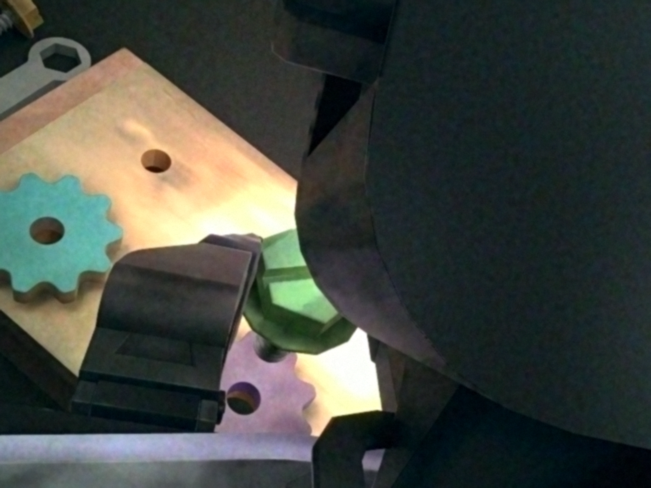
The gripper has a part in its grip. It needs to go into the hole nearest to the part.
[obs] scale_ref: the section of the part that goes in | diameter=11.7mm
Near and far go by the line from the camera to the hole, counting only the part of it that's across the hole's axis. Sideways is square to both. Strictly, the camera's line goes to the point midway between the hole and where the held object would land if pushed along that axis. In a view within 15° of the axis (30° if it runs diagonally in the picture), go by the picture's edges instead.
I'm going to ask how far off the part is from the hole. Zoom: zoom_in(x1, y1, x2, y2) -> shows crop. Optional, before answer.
zoom_in(170, 220, 370, 420)
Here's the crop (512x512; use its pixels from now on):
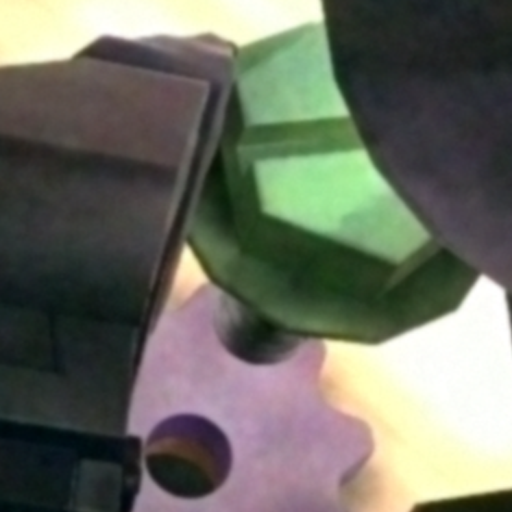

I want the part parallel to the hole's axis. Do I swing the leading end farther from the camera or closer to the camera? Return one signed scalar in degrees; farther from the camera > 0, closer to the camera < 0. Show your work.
Leading end at [255, 322]
50 mm back along its center line: [345, 162]
If it were straight, that would be at [361, 117]
The difference has a component of 45.0 px closer to the camera
At about 8.23 px/mm, that's 45.0 / 8.23 = 5.5 mm
Its top leans asin(5.5 / 50) = 6° that way, so its leading end points farther from the camera
Answer: -6

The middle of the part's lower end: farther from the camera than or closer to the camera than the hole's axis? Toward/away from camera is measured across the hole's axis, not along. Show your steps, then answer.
Leading end at [255, 322], hole at [188, 455]
Gap along the axis ≈ 34.8 mm
Pushed straight in, it lands at [200, 428]
Its miss has a component of 29.1 px farther from the camera
Scale that way ≈ 6.86 px/mm
Offset = 29.1 / 6.86 = 4.2 mm
Answer: farther

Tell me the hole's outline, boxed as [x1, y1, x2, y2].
[144, 413, 231, 498]

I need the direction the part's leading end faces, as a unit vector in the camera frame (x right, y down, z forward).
[-0.24, 0.44, 0.86]

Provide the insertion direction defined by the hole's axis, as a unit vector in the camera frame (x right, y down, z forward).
[-0.28, 0.53, 0.80]

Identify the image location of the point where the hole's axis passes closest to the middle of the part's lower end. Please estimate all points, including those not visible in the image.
[242, 351]
